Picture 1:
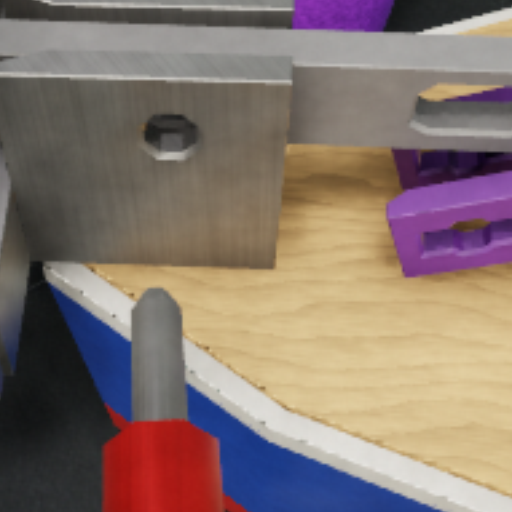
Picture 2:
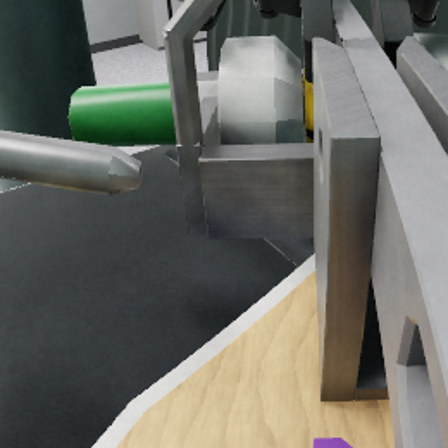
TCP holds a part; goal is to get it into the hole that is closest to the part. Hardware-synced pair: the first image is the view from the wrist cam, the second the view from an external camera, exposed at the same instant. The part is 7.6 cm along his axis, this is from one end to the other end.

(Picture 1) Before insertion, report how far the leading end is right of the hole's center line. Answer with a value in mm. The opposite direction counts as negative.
-0.1
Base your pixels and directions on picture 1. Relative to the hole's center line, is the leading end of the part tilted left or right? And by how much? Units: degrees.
Left, 5 degrees
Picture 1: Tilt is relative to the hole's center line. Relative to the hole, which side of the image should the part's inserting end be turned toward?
Right
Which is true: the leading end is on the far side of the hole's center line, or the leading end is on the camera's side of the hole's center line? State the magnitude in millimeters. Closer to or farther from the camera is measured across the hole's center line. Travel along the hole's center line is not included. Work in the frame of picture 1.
Far side, 2.3 mm
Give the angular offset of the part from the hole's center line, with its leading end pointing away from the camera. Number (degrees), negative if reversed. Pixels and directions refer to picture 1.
+14
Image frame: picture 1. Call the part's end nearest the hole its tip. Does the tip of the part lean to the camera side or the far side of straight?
It leans to the far side, by 14°.
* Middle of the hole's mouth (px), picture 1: (170, 137)
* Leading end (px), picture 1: (155, 295)
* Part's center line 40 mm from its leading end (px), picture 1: (163, 492)
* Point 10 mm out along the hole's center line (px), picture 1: (166, 183)
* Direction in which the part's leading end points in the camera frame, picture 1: [-0.04, -0.79, 0.61]
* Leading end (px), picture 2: (141, 175)
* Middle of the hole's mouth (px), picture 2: (321, 160)
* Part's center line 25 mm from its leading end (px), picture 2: (7, 155)
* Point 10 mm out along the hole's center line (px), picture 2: (260, 162)
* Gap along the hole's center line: 30.9 mm
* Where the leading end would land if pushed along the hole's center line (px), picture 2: (321, 171)
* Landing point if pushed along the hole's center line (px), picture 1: (169, 146)
